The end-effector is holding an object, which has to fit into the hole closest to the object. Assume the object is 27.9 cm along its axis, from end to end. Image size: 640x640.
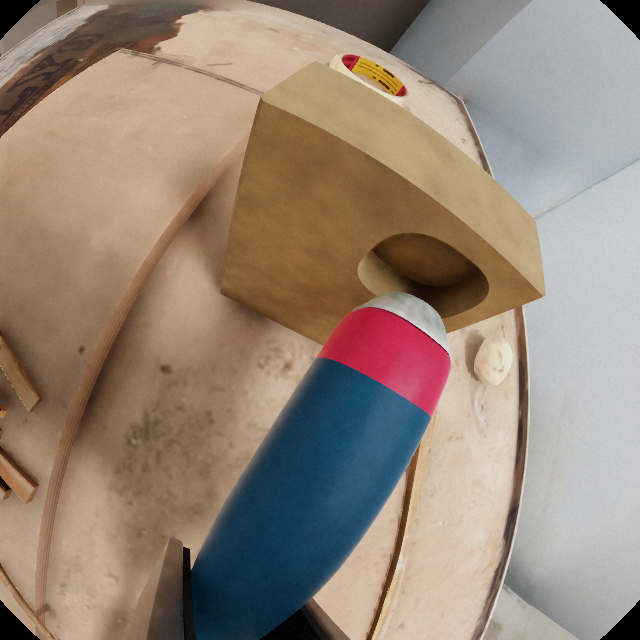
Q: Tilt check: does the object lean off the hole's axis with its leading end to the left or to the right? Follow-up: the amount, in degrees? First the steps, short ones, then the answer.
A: Leading end at [412, 308]
50 mm back along its center line: [320, 476]
If it were straight, that would be at [356, 495]
The difference has a component of 42.7 px to the left
At about 4.22 px/mm, that's 42.7 / 4.22 = 10.1 mm
Its tail end leans asin(10.1 / 50) = 12° that way, so its leading end points to the right
Answer: 12° right
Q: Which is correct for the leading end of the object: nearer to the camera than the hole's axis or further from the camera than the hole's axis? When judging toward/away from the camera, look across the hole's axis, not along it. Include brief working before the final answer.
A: Leading end at [412, 308], hole at [421, 282]
Gap along the axis ≈ 6.3 mm
Pushed straight in, it lands at [416, 290]
Its miss has a component of 8.1 px further from the camera
Scale that way ≈ 2.09 px/mm
Offset = 8.1 / 2.09 = 3.9 mm
Answer: further
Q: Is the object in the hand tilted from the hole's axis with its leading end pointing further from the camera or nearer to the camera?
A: nearer
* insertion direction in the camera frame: [0.34, -0.85, 0.40]
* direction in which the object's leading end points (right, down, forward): [0.51, -0.83, 0.25]
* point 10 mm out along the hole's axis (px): [415, 313]
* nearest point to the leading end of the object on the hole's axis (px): [417, 301]
